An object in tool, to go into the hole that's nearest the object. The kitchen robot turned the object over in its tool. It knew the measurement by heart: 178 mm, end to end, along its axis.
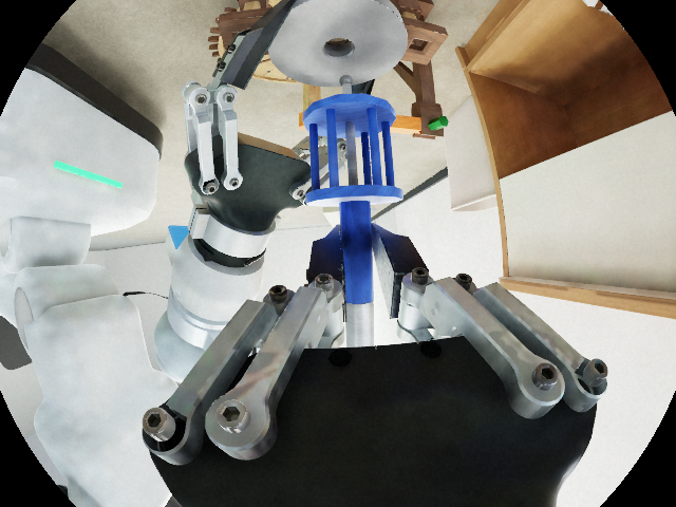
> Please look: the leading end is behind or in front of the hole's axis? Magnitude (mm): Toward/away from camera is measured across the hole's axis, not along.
behind, 9 mm
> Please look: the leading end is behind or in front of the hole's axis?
behind
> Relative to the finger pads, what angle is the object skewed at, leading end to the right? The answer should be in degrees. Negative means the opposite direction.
0
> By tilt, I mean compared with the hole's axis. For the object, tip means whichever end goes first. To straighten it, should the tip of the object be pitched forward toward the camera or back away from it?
The tip should be pitched back away from the camera.
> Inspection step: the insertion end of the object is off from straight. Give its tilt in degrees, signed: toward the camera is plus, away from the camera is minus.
6°
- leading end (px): [345, 75]
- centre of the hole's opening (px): [338, 48]
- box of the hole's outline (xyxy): [323, 38, 353, 58]
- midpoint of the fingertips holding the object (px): [354, 227]
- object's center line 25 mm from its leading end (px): [348, 111]
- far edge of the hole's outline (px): [339, 58]
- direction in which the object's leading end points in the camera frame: [-0.05, -0.99, -0.11]
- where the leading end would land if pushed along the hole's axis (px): [343, 58]
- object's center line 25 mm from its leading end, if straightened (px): [350, 109]
